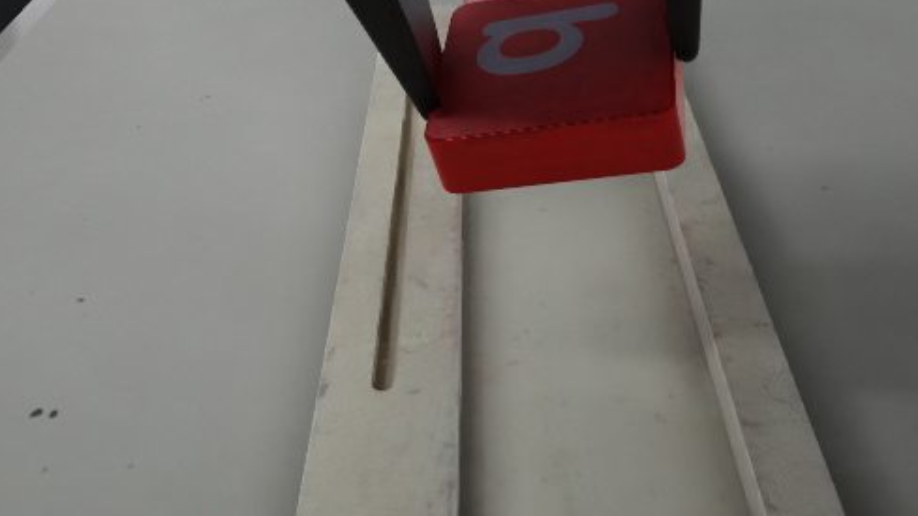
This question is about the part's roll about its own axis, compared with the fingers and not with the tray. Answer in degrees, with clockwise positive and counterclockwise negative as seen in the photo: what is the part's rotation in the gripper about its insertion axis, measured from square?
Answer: +9°
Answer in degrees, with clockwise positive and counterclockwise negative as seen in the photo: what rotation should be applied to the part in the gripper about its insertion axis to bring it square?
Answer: -9°
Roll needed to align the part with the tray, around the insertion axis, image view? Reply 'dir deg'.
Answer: ccw 9
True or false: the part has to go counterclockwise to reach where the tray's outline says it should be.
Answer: True.
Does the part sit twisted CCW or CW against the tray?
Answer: It sits twisted 9° CW.
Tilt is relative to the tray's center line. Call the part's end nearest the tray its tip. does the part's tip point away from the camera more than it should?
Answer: yes
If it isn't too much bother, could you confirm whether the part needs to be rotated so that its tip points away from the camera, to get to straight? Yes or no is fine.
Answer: No
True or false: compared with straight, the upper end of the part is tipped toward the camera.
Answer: True
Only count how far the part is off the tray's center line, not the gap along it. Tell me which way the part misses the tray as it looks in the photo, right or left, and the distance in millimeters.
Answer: Left, 2 millimeters
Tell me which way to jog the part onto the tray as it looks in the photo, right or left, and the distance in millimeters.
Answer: Right, 2 millimeters
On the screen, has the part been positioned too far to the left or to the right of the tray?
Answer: It has been positioned too far to the left.
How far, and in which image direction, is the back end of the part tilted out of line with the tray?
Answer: 12° to the left
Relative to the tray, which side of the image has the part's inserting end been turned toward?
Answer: Right
